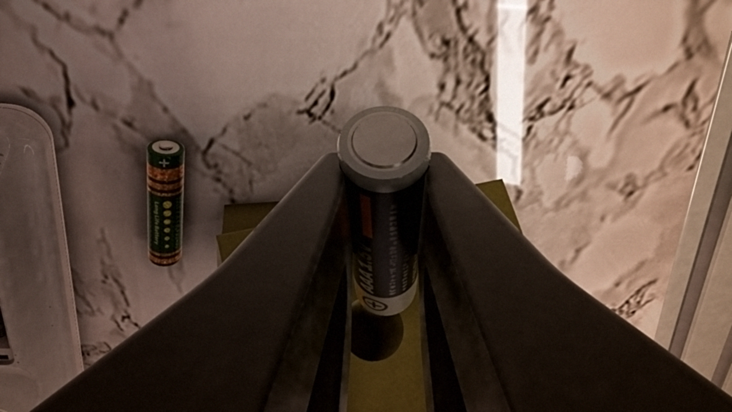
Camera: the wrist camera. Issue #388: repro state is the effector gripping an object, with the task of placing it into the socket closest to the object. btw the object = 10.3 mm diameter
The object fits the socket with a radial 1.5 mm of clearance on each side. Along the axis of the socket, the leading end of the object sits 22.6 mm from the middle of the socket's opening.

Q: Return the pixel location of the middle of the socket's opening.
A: (372,328)
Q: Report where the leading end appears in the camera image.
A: (385,289)
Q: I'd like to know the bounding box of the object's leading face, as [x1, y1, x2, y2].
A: [355, 262, 415, 318]
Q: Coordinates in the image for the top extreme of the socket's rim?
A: (372,296)
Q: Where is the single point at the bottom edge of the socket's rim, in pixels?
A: (372,361)
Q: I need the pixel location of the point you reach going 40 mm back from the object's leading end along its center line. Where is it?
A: (384,152)
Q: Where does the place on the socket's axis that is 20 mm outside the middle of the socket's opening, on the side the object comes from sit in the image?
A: (399,310)
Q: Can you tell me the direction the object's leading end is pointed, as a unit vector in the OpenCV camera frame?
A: [0.03, 0.51, 0.86]
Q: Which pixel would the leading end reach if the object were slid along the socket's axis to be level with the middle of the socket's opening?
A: (357,313)
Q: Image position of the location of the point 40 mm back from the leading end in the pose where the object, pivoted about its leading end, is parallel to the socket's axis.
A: (479,210)
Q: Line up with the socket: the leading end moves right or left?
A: Right
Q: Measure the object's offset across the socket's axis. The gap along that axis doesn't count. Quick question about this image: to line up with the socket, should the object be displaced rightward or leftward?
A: It should be displaced rightward.
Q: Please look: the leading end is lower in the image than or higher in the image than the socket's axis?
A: Higher
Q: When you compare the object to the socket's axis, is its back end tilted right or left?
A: Left
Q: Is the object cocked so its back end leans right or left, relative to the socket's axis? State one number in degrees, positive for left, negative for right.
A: 15
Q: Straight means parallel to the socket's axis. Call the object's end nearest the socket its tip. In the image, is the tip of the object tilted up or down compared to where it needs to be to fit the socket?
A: down
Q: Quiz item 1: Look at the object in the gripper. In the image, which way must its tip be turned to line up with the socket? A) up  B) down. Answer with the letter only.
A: A
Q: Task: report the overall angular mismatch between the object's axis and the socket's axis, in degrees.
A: 18°
